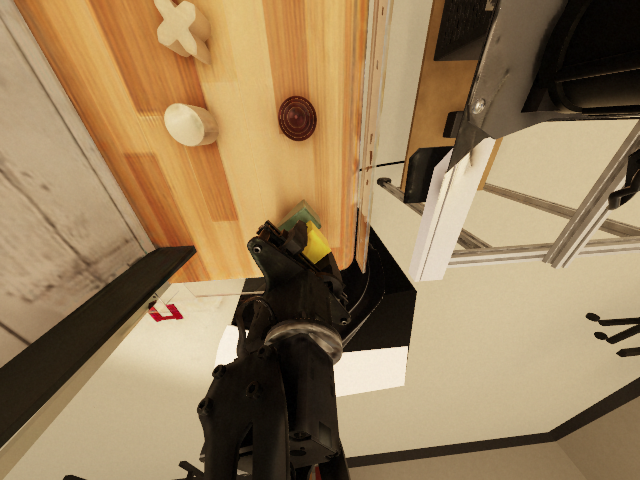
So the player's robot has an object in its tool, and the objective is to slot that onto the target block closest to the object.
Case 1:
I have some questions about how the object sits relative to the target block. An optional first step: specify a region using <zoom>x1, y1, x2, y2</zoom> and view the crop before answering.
<zoom>220, 160, 380, 320</zoom>
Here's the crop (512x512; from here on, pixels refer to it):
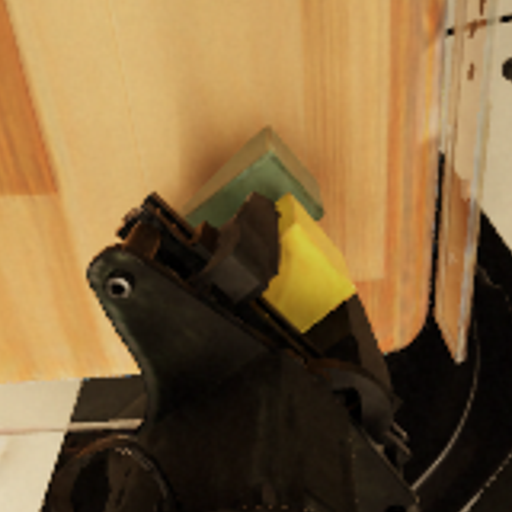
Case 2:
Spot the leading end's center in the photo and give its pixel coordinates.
(282,249)
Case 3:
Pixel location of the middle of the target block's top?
(227,238)
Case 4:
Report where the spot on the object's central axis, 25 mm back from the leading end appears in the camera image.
(290,281)
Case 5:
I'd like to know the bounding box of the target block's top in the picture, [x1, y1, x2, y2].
[129, 150, 327, 315]
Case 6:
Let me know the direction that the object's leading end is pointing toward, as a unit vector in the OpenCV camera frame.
[-0.15, -0.39, 0.91]
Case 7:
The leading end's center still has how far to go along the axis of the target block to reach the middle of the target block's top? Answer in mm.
3.6 mm
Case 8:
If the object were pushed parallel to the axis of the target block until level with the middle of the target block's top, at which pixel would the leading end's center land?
(282,244)
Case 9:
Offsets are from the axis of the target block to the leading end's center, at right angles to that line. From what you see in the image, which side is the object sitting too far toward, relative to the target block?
The right
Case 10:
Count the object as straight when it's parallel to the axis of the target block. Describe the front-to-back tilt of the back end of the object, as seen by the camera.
Leaning toward the camera
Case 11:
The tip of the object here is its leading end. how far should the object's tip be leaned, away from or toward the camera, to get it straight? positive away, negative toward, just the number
-7.5°
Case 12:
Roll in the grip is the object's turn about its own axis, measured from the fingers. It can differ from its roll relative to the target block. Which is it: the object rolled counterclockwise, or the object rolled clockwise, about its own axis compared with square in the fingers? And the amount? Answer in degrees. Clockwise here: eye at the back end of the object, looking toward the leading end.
clockwise, 2.2 deg
